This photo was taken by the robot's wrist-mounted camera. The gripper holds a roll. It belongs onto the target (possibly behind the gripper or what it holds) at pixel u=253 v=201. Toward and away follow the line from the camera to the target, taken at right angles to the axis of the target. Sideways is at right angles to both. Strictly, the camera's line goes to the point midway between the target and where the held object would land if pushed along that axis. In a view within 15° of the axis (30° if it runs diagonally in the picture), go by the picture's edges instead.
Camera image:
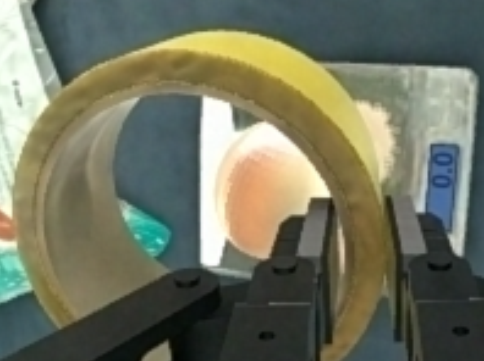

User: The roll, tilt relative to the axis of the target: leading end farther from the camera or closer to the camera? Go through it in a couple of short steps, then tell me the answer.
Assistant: Leading end at (225, 184)
50 mm back along its center line: (186, 247)
If it were straight, that would be at (146, 223)
The difference has a component of 19.5 px closer to the camera
At about 3.11 px/mm, that's 19.5 / 3.11 = 6.3 mm
Its tail end leans asin(6.3 / 50) = 7° that way, so its leading end points farther from the camera
So: Farther

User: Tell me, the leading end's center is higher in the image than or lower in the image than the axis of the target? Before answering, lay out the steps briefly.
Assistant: Leading end at (225, 184), target at (253, 201)
Gap along the axis ≈ 22.8 mm
Pushed straight on, it lands at (251, 171)
Its miss has a component of 26.8 px up in the image
Scale that way ≈ 2.71 px/mm
Offset = 26.8 / 2.71 = 9.9 mm
So: Higher

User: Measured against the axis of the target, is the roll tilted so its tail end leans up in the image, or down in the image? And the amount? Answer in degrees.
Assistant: 12° down

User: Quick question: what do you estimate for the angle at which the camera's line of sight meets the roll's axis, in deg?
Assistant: 23

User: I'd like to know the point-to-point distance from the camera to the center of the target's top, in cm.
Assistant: 22.5 cm

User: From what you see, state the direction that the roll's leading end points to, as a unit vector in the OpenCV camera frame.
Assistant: [0.00, -0.23, 0.97]
